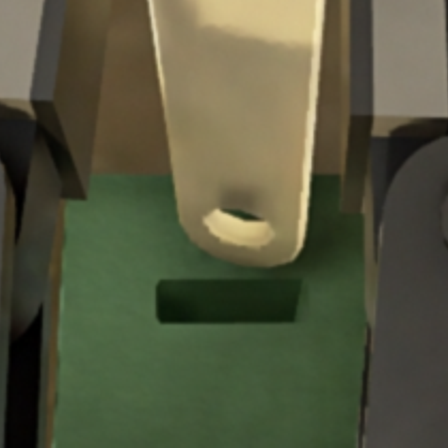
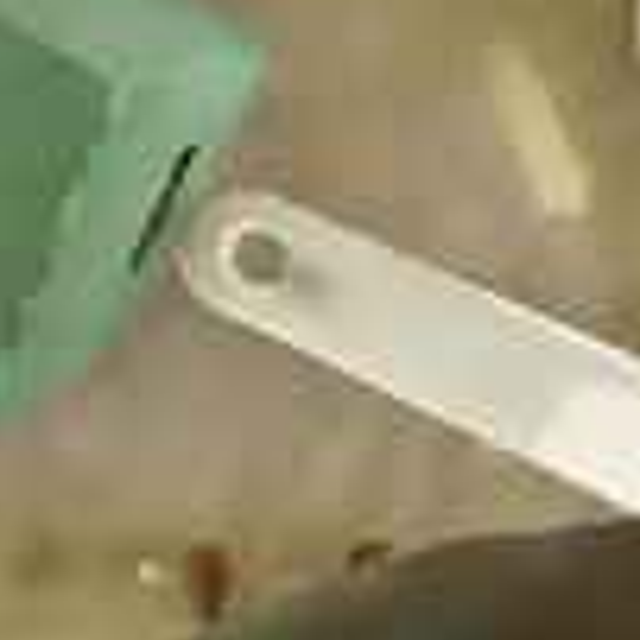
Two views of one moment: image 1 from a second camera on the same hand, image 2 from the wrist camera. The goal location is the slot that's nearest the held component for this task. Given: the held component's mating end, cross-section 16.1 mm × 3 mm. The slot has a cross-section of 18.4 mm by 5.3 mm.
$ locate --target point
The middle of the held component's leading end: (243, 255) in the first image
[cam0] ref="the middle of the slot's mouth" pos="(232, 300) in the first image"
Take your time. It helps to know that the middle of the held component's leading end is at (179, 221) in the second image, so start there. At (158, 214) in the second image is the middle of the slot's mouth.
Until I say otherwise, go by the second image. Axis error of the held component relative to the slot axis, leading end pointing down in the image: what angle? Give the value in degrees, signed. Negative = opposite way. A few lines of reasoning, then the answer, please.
Leading end at (179, 221)
50 mm back along its center line: (560, 399)
If it were straight, that would be at (546, 425)
The difference has a component of 29.6 px up in the image
At about 7.77 px/mm, that's 29.6 / 7.77 = 3.8 mm
Its back end leans asin(3.8 / 50) = 4° that way, so its leading end points down in the image
Final answer: 4
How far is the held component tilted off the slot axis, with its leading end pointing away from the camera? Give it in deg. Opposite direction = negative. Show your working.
If it were straight, the held component would be seen about 79° from end-on
It's seen about 78° from end-on
Its back end leans 79 - 78 = 1° closer to the camera, so its leading end points farther from the camera
Final answer: 1
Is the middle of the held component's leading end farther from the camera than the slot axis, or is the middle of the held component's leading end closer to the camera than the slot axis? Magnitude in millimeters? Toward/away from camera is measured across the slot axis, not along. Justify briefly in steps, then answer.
The second image: leading end at (179, 221), slot at (158, 214)
The first image: leading end at (243, 255), slot at (232, 300)
Let g be the gap along the axis, d the offset away from the second image's camera, and s the offset downward in the second image
s ≈ -0.6 mm
In the second image it looks 2.3 mm out along the axis: 0.98 g + 0.2 d = 2.3
In the first image it looks 5.2 mm out along the axis: 0.41 g + 0.89 d - 0.19 s = 5.2
Solving: g = 1.3 mm, d = 5.1 mm
Final answer: farther, 5.1 mm
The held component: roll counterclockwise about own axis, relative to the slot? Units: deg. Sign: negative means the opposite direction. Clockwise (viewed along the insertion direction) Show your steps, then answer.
Across its leading end, its midline runs from (165, 253) to (193, 188)
Matched to the slot, that would run from (168, 251) to (191, 189)
So it's rolled about 14° clockwise
Final answer: -14
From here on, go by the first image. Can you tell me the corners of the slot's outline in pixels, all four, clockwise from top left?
(155, 279), (307, 278), (310, 323), (155, 323)
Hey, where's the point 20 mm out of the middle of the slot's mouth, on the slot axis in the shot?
(243, 221)
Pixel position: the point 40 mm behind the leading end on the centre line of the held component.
(237, 74)
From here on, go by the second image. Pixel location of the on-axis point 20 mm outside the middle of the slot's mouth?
(318, 303)
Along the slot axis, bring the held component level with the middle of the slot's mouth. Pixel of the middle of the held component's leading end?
(169, 215)
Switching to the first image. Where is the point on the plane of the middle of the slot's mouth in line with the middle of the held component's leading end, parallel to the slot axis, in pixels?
(242, 260)
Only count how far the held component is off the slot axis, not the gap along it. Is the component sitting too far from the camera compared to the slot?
Yes
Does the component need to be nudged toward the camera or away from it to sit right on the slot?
Toward it
